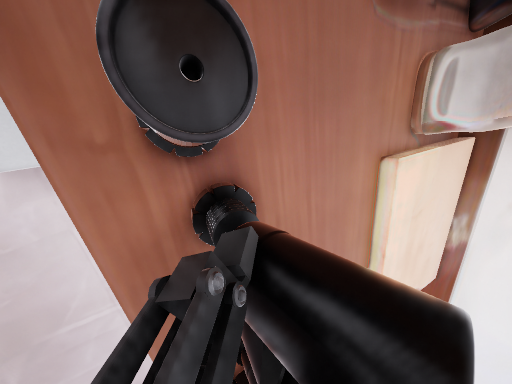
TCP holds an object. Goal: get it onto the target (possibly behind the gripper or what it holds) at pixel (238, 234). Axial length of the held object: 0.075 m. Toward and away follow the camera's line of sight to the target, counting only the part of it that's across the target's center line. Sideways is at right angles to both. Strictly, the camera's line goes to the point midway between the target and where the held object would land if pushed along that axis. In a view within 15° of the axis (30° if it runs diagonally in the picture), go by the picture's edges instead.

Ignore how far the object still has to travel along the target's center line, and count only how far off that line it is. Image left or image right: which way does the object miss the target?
Image left

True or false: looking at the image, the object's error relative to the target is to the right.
False

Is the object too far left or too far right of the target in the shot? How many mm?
Left, 3 mm

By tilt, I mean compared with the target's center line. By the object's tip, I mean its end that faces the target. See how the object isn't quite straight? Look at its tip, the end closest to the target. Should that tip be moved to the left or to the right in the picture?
Right
